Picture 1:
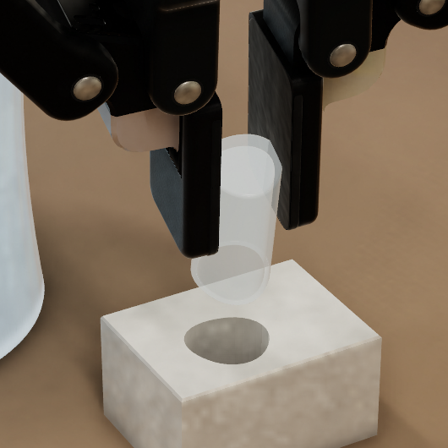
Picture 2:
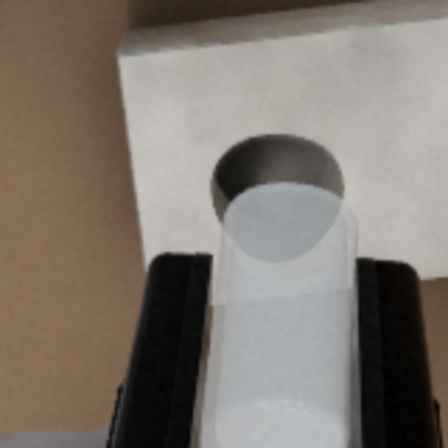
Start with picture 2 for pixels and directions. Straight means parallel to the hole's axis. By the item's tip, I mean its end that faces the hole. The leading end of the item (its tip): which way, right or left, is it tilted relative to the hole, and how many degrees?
Right, 5°
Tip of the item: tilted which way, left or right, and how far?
5° to the right
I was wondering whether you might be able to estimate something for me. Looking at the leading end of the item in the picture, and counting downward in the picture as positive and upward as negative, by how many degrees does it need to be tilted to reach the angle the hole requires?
+22°
